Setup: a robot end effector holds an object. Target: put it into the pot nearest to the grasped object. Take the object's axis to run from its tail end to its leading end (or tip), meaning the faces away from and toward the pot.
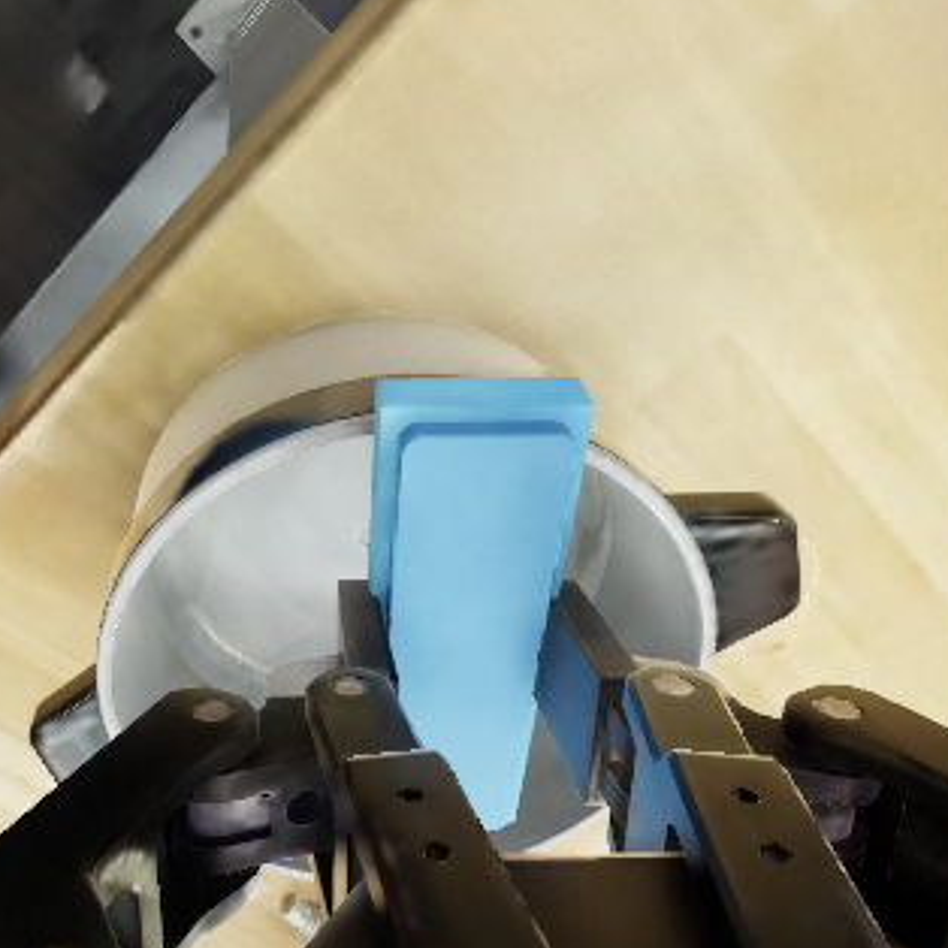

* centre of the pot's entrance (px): (405, 691)
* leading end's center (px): (450, 613)
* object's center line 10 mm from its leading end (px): (458, 650)
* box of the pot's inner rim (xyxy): [110, 430, 701, 879]
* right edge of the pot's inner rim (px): (704, 620)
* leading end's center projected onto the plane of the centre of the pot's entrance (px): (445, 597)

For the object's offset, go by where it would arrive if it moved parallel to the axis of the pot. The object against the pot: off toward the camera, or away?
toward the camera

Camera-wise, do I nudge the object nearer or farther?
farther

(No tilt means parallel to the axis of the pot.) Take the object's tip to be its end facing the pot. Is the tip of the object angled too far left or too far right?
Too far right

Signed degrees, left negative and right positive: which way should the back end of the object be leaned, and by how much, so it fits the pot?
+3.6°

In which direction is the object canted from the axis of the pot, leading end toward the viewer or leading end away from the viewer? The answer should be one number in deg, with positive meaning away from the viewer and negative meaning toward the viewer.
-1.4

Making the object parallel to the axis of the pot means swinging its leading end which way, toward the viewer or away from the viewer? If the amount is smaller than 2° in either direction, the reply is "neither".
neither
